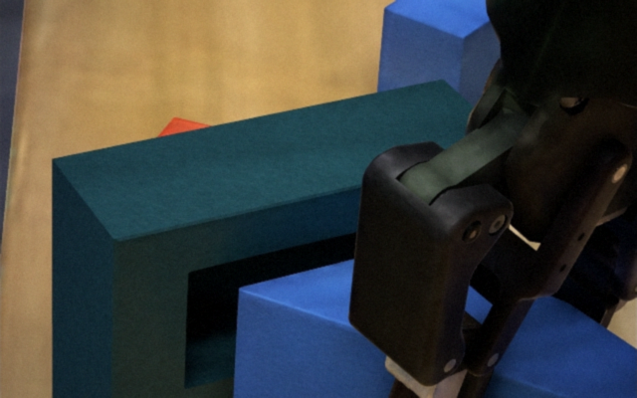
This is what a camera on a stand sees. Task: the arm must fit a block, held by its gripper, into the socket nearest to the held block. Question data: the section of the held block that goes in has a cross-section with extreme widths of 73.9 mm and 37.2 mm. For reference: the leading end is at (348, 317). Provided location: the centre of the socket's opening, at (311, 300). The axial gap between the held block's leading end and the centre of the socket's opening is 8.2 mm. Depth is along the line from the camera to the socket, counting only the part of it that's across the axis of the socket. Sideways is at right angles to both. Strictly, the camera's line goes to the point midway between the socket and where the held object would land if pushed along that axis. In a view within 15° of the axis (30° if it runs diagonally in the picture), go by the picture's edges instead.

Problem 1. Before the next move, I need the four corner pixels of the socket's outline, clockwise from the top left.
(188, 271), (436, 213), (424, 327), (183, 389)
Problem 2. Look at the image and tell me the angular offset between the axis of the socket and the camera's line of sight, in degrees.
44°
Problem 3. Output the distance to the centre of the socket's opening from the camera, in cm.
62.1 cm
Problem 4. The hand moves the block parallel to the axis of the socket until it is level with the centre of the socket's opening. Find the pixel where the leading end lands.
(334, 302)
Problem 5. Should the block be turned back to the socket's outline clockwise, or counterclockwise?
counterclockwise
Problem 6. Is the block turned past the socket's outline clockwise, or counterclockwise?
clockwise
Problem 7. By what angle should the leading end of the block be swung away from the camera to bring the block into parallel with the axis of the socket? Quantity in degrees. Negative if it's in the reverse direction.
-1
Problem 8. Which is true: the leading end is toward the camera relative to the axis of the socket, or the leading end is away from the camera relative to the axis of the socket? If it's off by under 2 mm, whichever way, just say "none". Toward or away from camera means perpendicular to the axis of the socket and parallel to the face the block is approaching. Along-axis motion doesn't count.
away
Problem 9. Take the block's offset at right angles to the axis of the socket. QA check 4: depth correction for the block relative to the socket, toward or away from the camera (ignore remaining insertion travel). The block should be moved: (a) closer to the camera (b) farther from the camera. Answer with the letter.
a
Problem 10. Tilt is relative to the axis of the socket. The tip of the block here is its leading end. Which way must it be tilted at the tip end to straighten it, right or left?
right
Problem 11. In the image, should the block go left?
Yes
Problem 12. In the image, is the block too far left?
No
